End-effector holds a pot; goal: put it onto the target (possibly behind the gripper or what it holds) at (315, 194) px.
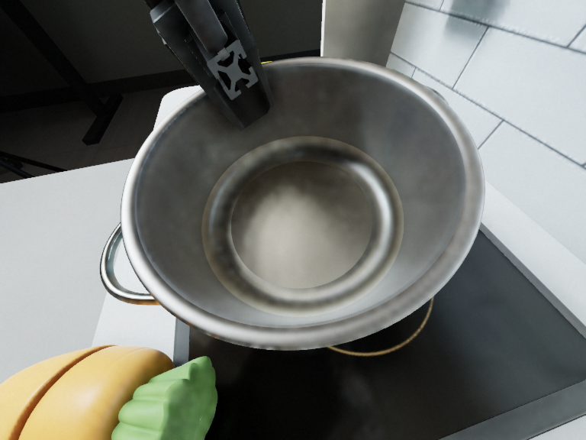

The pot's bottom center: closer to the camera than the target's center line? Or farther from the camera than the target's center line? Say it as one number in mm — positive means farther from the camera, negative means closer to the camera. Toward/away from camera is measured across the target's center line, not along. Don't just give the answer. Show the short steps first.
Bottom at [298, 215], target at [315, 194]
Gap along the axis ≈ 15.6 mm
Pushed straight on, it lands at [299, 228]
Its miss has a component of 34.6 px closer to the camera
Scale that way ≈ 1.12 px/mm
Offset = 34.6 / 1.12 = 30.9 mm
Answer: -30.9
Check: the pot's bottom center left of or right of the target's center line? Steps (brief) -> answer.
Bottom at [298, 215], target at [315, 194]
Gap along the axis ≈ 15.6 mm
Pushed straight on, it lands at [299, 228]
Its miss has a component of 14.8 px left
Scale that way ≈ 1.41 px/mm
Offset = 14.8 / 1.41 = 10.5 mm
Answer: Left
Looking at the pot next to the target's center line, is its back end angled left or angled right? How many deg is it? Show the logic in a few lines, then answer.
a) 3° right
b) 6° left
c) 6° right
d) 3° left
Bottom at [298, 215]
50 mm back along its center line: [287, 153]
If it were straight, that would be at [295, 140]
The difference has a component of 7.3 px left
At about 2.62 px/mm, that's 7.3 / 2.62 = 2.8 mm
Its back end leans asin(2.8 / 50) = 3° that way, so its bottom points right
Answer: d
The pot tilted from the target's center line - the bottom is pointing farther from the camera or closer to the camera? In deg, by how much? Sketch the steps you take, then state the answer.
If it were straight, the pot would be seen about 36° from end-on
It's seen about 28° from end-on
Its back end leans 36 - 28 = 8° closer to the camera, so its bottom points farther from the camera
Answer: Farther, 8°
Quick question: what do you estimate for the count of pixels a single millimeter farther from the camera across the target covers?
1.0
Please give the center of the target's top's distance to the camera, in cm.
14.8 cm
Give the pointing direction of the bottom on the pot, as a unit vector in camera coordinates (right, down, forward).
[0.11, 0.44, 0.89]
